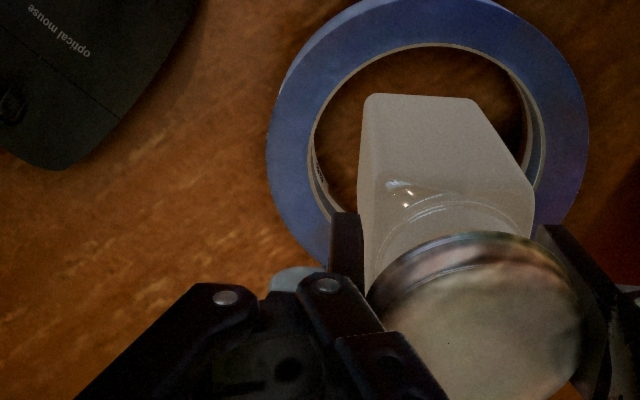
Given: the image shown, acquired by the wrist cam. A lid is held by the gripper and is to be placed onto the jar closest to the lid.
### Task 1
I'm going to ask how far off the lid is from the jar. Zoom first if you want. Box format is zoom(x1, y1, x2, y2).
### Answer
zoom(300, 80, 620, 400)
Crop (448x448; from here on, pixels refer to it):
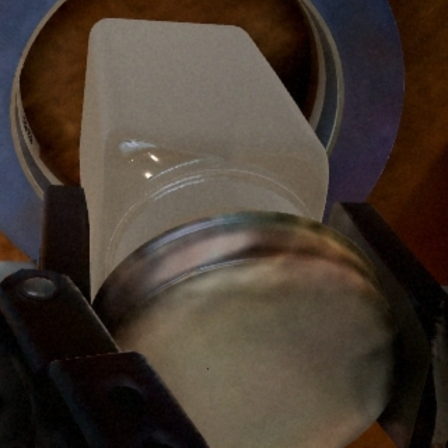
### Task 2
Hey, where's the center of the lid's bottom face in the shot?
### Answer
[233, 330]
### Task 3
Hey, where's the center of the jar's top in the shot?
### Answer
[223, 303]
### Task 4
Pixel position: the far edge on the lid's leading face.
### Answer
[262, 428]
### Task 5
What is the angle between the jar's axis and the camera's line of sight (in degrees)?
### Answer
34
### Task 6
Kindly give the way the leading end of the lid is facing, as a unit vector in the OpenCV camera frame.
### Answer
[0.00, -0.54, 0.84]
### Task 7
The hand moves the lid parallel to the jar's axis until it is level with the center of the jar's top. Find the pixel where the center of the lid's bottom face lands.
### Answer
[218, 279]
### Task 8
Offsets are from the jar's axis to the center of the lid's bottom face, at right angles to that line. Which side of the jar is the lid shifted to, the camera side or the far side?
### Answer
The camera side, 5 mm.
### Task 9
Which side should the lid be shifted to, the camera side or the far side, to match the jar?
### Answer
The far side, 5 mm.
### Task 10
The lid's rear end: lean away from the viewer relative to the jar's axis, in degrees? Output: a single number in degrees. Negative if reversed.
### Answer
+9
